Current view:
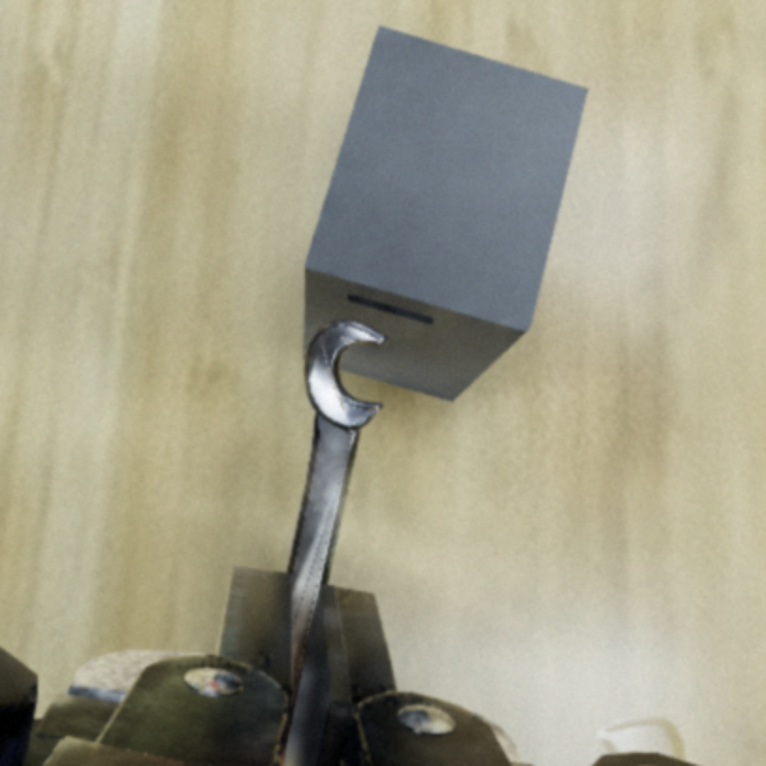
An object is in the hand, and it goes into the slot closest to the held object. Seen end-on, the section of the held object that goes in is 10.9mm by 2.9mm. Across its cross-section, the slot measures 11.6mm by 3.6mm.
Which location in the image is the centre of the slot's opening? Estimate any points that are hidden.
[390, 309]
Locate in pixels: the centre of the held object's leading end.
[358, 321]
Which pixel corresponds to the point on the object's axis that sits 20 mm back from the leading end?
[325, 479]
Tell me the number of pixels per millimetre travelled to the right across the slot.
7.8
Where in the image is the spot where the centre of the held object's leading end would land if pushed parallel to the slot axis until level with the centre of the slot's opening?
[366, 295]
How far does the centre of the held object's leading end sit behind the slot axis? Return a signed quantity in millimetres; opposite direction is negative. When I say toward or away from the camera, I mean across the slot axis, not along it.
-3
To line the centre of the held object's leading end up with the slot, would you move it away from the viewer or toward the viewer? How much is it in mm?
3 mm away
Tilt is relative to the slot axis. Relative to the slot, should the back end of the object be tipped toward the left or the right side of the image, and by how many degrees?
Toward the left side, 4.0 degrees
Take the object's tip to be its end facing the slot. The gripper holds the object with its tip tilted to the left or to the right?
The tip is tilted to the left.
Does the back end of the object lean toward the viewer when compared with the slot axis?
No
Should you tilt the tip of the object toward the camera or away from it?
away
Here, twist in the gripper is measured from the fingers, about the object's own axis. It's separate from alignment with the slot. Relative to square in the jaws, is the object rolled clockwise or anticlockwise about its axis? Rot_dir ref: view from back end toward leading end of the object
Anticlockwise
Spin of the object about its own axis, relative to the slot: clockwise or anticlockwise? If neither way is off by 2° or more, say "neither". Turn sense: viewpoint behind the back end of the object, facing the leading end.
Anticlockwise
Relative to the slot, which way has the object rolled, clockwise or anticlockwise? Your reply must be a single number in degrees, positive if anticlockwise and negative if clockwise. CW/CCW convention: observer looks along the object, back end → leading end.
9.2
